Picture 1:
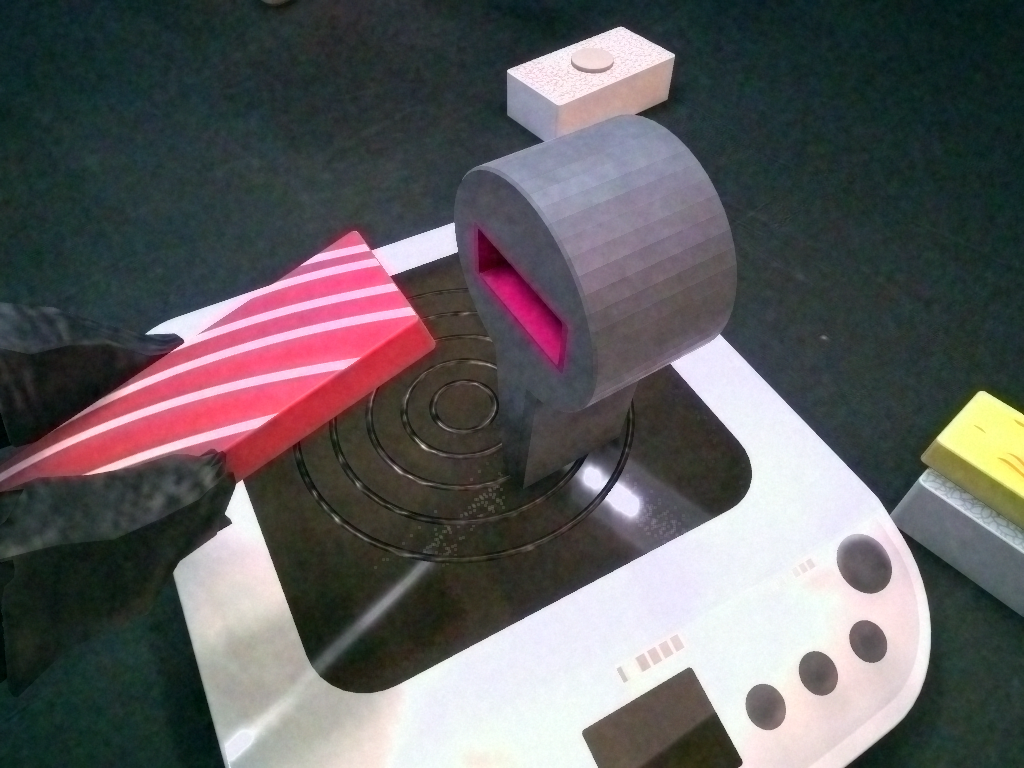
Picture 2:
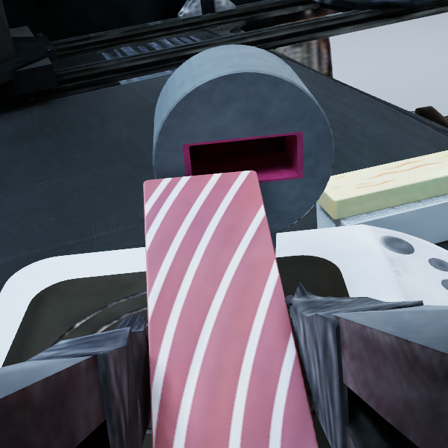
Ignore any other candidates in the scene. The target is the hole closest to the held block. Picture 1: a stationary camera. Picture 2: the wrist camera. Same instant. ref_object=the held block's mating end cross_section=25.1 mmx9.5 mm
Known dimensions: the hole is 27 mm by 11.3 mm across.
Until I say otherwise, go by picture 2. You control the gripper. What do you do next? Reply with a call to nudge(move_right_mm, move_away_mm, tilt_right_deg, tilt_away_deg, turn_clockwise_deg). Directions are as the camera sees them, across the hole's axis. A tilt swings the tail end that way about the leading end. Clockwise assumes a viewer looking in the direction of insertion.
nudge(11.5, 3.0, 2, -17, -1)

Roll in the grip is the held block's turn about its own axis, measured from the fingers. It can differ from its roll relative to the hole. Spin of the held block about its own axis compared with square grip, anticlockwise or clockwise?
clockwise

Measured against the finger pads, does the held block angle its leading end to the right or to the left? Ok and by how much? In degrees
left, 3°
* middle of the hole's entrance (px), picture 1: [517, 296]
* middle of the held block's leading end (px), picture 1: [397, 285]
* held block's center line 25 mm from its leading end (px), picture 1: [277, 366]
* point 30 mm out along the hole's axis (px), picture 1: [362, 364]
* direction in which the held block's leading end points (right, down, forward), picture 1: [0.81, -0.57, 0.10]
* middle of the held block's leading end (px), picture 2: [200, 189]
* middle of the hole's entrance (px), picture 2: [244, 161]
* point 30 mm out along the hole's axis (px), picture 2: [260, 214]
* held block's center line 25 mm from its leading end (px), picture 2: [211, 272]
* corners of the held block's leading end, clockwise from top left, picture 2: [142, 179], [255, 167], [256, 199], [148, 210]
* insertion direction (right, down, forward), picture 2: [-0.06, -0.45, 0.89]
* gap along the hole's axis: 17 mm
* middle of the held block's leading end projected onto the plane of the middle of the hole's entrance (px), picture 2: [197, 160]
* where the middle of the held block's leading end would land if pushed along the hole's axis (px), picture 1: [482, 250]
